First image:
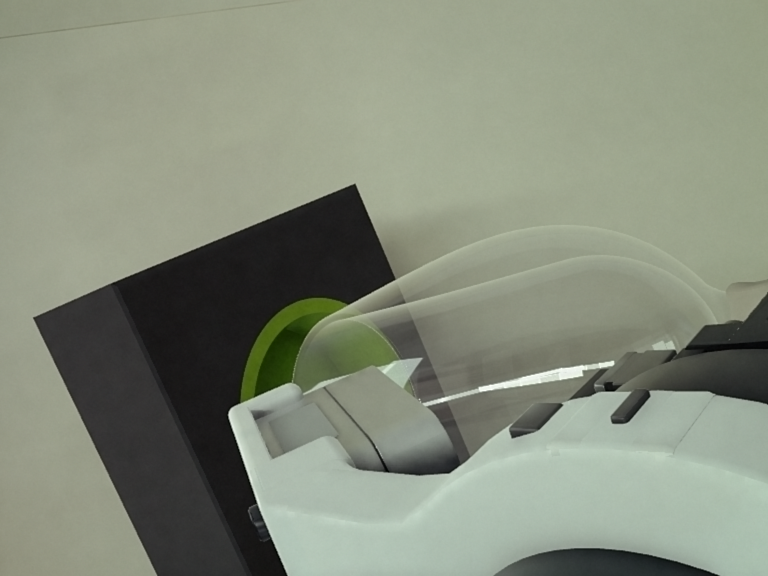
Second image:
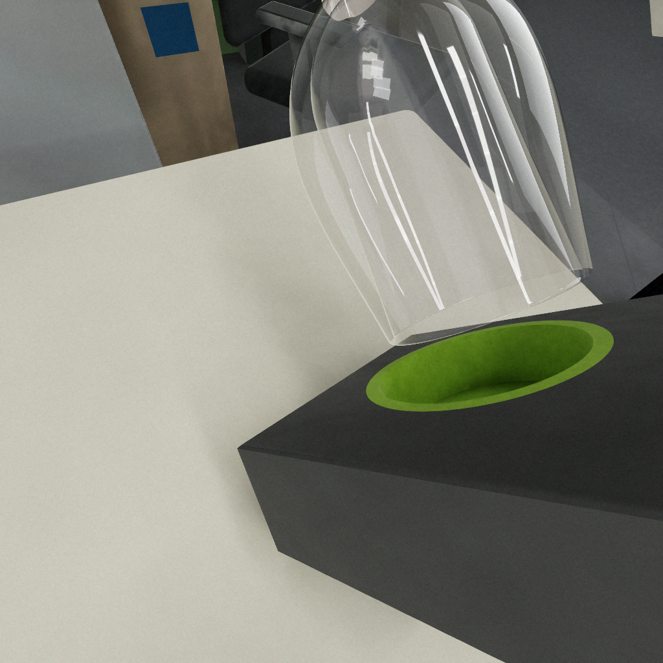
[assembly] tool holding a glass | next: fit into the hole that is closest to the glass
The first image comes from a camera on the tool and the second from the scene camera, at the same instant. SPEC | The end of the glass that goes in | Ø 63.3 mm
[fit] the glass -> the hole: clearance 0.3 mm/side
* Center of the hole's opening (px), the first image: [339, 421]
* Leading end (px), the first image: [363, 417]
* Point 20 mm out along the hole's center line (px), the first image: [392, 411]
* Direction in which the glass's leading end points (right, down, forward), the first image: [-0.80, 0.27, 0.54]
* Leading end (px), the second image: [480, 308]
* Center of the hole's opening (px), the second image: [473, 358]
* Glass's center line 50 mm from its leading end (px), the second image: [416, 148]
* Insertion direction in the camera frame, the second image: [0.33, 0.94, 0.12]
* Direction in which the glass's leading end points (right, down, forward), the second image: [0.40, 0.92, 0.06]
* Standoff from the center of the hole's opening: 16 mm
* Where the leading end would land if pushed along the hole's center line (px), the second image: [495, 359]
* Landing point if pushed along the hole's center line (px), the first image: [320, 426]
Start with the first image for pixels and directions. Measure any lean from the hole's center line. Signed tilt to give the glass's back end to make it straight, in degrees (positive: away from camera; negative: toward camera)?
-5°
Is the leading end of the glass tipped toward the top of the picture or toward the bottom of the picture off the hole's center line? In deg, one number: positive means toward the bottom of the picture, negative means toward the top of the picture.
+2
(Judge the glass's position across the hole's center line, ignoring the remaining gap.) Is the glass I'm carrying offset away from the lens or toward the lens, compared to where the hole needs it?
It's offset toward the lens.
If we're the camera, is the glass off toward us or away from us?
toward us
